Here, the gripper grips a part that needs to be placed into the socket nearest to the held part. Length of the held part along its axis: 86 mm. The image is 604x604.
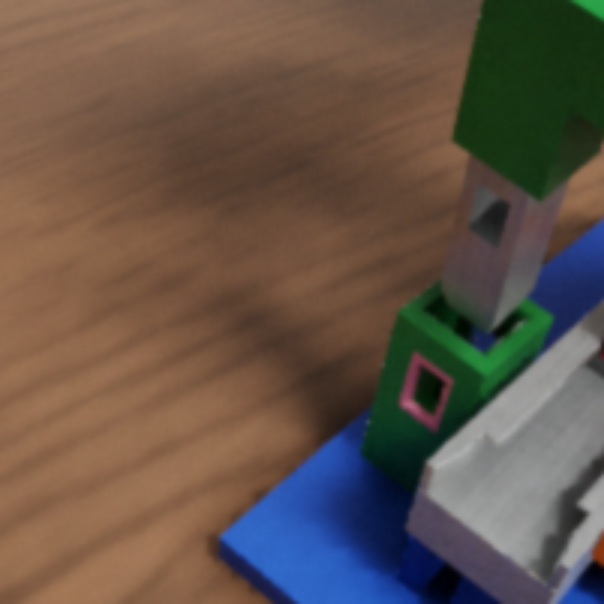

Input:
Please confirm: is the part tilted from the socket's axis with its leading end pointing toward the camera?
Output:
no
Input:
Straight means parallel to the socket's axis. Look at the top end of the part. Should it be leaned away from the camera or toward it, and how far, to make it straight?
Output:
Away from the camera, 9 degrees
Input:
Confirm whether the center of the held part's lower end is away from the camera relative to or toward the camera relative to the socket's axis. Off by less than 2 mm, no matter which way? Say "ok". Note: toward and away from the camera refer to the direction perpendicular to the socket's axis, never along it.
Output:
toward
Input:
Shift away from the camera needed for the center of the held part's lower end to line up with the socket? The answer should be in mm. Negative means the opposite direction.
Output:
3.1
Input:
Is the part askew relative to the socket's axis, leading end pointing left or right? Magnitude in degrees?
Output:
3 degrees right
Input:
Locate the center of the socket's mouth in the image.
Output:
(477, 313)
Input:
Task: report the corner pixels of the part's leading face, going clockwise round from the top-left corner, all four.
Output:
(444, 305), (479, 274), (521, 305), (487, 337)
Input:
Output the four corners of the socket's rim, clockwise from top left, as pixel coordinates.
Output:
(425, 309), (470, 275), (529, 316), (485, 354)
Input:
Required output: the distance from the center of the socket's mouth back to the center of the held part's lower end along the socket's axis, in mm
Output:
5.6
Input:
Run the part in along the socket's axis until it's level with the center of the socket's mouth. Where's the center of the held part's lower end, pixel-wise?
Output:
(476, 323)
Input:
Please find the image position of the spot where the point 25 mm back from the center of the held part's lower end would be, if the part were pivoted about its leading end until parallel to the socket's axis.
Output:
(516, 215)
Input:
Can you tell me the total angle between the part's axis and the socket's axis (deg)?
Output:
10
